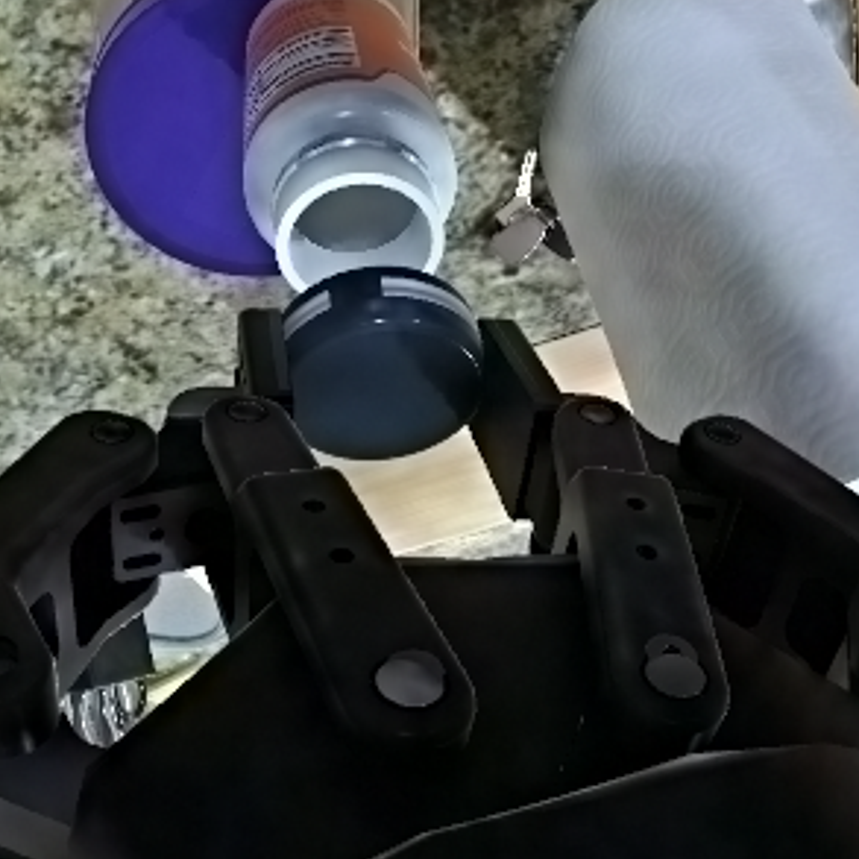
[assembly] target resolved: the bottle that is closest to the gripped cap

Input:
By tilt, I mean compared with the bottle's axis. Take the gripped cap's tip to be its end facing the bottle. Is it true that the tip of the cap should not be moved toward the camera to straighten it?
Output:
Yes
